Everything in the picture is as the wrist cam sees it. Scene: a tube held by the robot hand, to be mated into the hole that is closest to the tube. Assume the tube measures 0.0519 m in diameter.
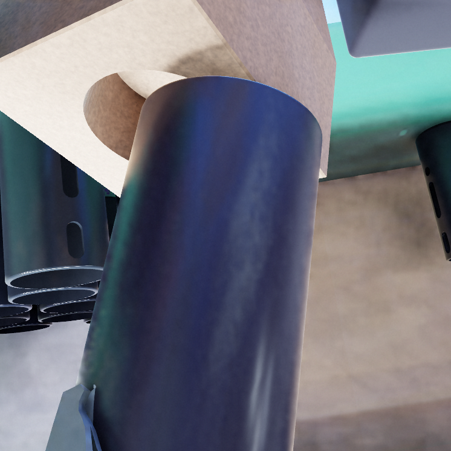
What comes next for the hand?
Tilt the tube's tail end 5° closer to the camera, pivoting on its leading end. Move the tube 1.88 cm left and 1.50 cm farther from the camera. Then guide it straight in.

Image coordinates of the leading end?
(231, 131)

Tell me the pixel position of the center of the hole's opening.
(167, 130)

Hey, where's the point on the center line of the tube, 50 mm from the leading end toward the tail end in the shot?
(203, 301)

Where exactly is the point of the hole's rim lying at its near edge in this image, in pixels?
(174, 73)

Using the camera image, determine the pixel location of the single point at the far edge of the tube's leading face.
(217, 170)

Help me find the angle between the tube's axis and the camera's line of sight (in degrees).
59°

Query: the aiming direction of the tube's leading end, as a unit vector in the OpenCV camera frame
[0.15, -0.93, 0.34]

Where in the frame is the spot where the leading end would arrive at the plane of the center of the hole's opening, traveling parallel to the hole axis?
(234, 115)
